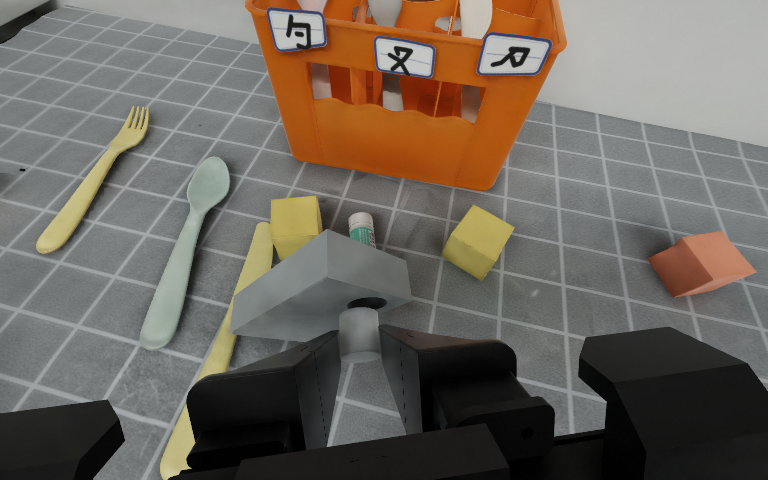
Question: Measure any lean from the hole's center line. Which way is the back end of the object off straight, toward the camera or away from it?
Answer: Toward the camera, by 6°.
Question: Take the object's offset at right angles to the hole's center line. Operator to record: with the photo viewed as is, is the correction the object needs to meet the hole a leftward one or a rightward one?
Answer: Rightward
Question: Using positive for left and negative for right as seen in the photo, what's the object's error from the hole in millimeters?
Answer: +5 mm
